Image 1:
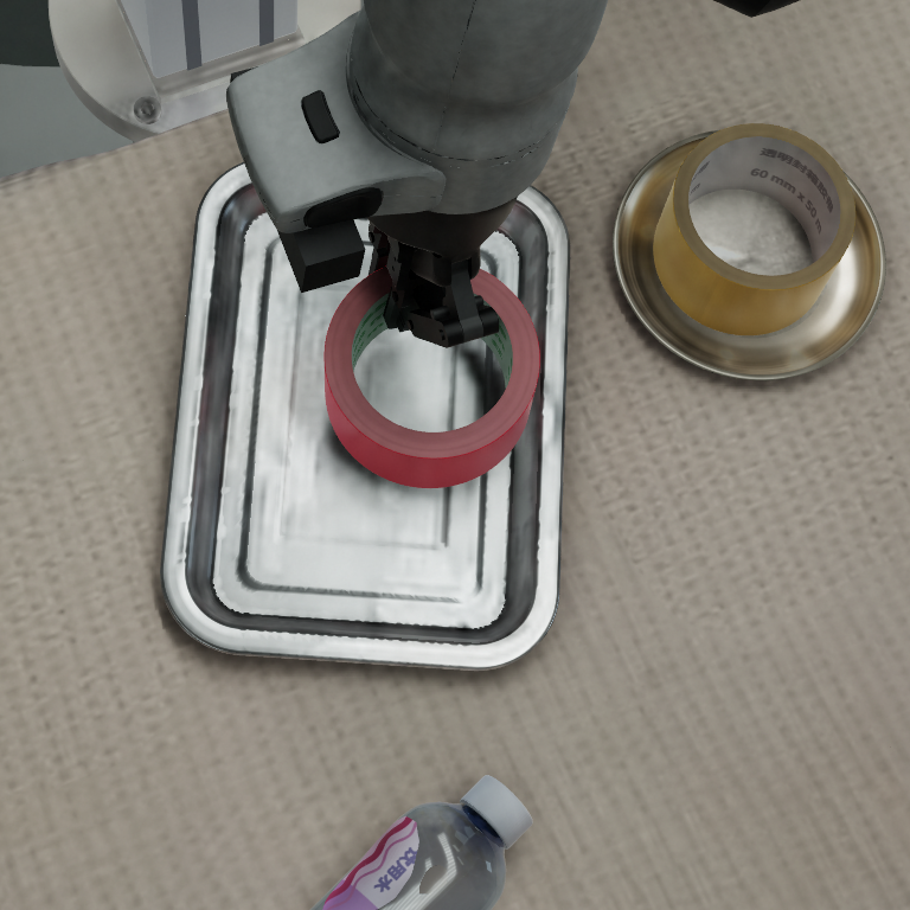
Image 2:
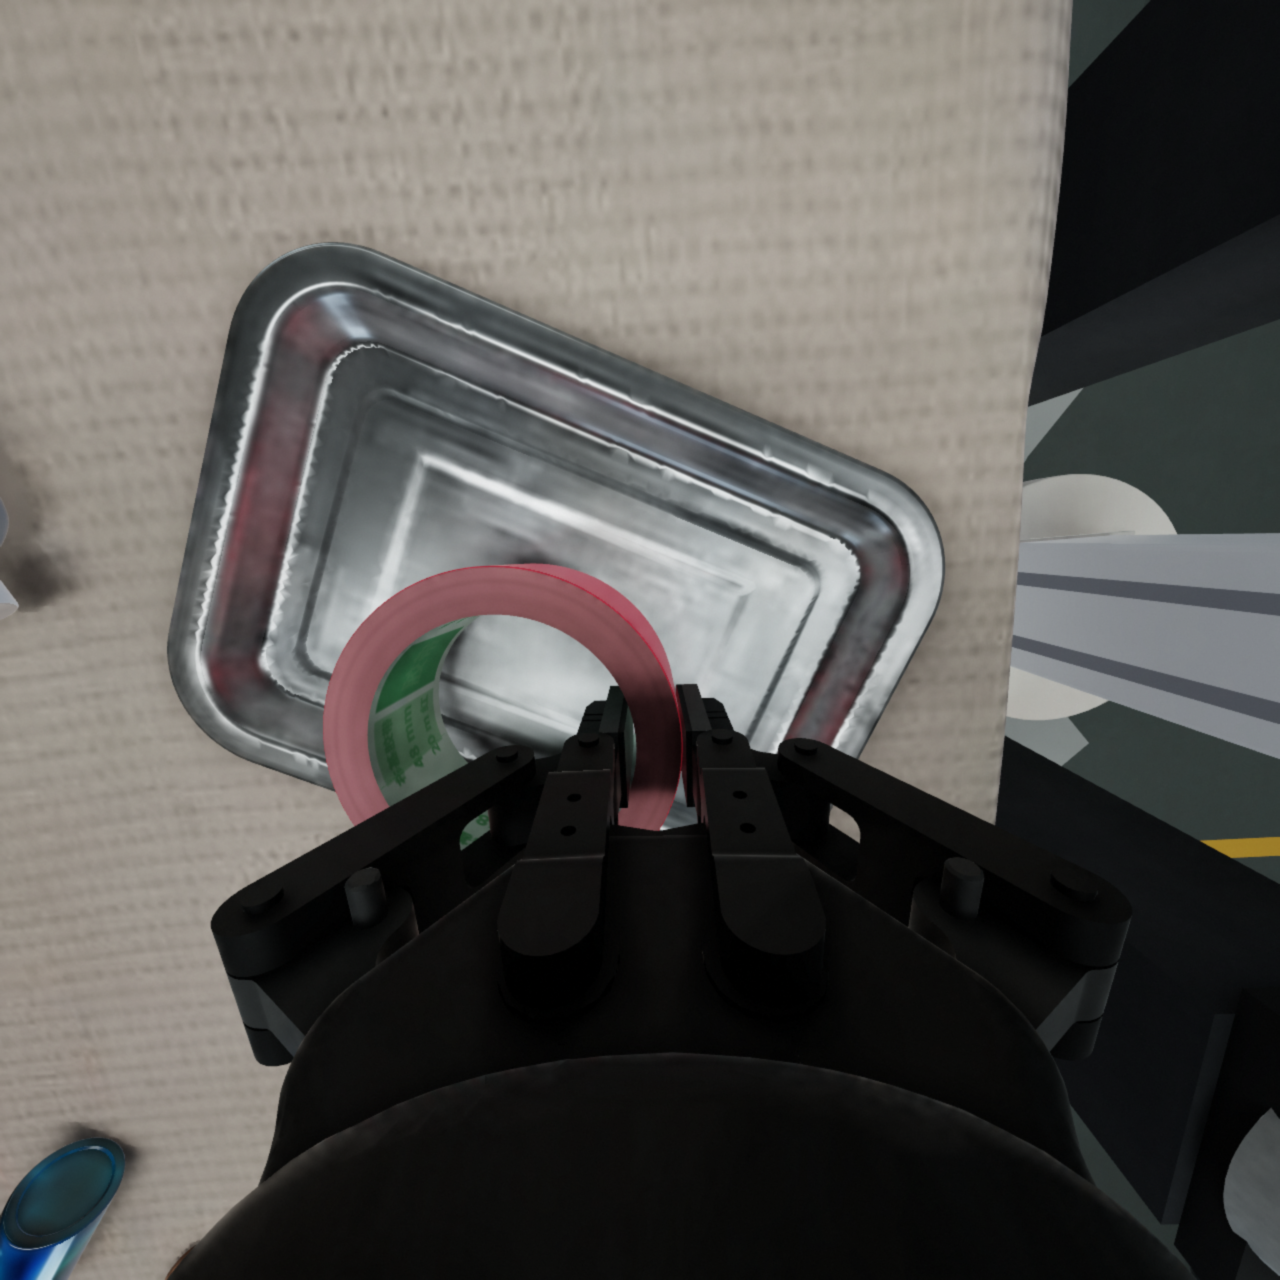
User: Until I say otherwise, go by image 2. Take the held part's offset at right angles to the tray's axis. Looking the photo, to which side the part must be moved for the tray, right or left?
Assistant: Right
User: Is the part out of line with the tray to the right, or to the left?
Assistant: left
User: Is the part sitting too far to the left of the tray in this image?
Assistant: Yes
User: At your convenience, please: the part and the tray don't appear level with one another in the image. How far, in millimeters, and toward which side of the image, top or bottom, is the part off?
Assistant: Toward the bottom, 27.4 mm
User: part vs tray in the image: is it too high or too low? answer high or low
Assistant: low
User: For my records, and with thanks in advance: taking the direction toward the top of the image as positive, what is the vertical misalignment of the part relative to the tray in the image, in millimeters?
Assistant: -27.4 mm
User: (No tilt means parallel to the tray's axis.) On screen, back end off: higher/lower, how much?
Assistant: Higher, 2°
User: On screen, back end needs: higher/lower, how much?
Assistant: Lower, 2°
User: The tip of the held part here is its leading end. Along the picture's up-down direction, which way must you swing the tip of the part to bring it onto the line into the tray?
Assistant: Upward
